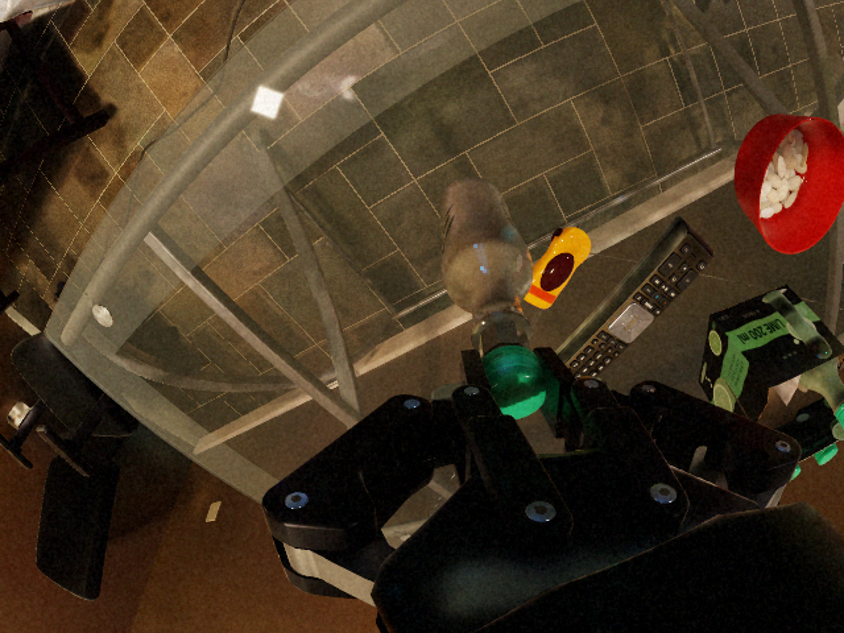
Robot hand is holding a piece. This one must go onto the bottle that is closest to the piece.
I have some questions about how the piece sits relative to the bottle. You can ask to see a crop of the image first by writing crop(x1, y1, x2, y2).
crop(430, 280, 570, 420)
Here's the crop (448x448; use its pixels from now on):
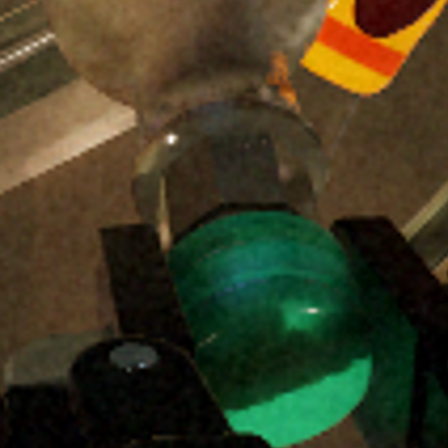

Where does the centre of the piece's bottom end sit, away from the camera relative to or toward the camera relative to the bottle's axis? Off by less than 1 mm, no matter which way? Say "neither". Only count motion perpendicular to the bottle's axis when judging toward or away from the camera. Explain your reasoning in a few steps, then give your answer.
Leading end at (249,287), bottle at (245,262)
Gap along the axis ≈ 1.3 mm
Pushed straight on, it lands at (248,279)
Its miss has a component of 17.7 px away from the camera
Scale that way ≈ 5.64 px/mm
Offset = 17.7 / 5.64 = 3.1 mm
Final answer: Away

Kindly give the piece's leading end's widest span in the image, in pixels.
205 px

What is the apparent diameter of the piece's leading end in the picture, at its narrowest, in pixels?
146 px

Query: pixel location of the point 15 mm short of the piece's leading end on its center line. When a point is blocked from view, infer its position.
(268,374)

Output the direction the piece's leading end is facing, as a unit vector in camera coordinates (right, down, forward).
[0.01, -0.59, 0.81]

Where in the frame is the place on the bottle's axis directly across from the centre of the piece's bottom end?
(247,269)
